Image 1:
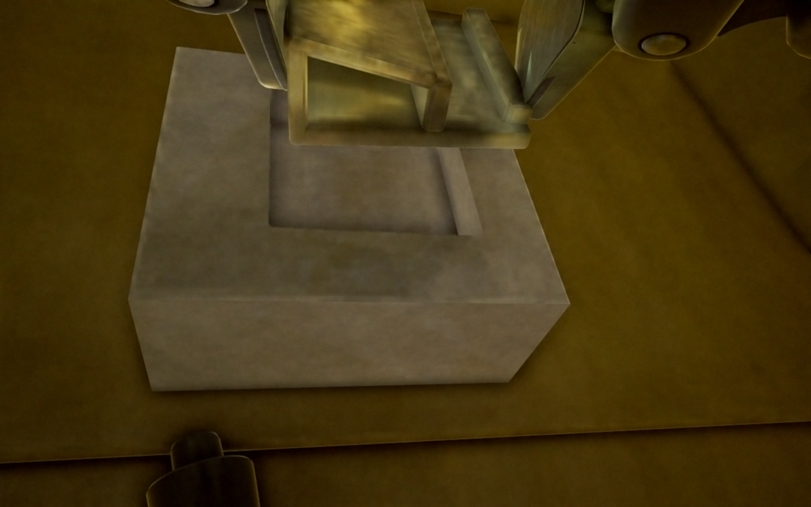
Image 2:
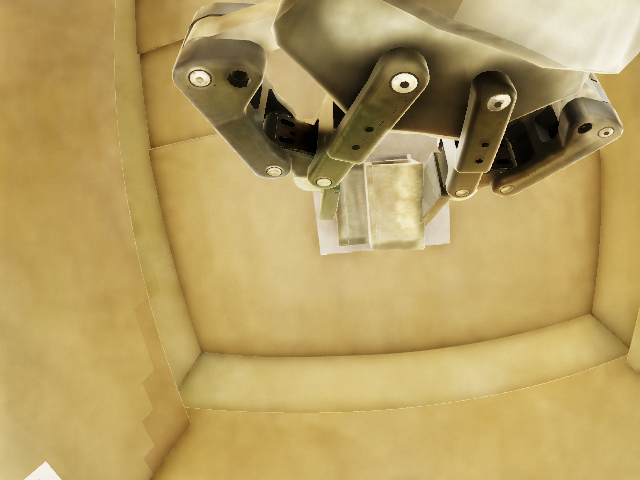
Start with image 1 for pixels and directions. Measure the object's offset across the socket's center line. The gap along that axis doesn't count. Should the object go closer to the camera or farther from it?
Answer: Closer

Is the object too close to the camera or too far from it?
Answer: Too far

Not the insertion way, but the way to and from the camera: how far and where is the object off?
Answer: 1.2 mm too far from the camera

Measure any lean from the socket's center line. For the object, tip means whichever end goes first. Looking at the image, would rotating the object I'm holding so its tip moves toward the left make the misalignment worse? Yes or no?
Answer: No

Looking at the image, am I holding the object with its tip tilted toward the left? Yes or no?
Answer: No

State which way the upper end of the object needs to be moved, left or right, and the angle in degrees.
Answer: Right, 6 degrees

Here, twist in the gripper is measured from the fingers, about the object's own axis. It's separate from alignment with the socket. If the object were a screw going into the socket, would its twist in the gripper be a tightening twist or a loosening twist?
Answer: It would be a loosening twist of 10 degrees.

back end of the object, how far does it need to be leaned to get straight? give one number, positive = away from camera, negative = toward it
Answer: -3°

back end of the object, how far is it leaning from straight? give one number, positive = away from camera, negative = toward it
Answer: +3°

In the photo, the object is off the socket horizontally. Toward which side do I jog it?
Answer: The left side
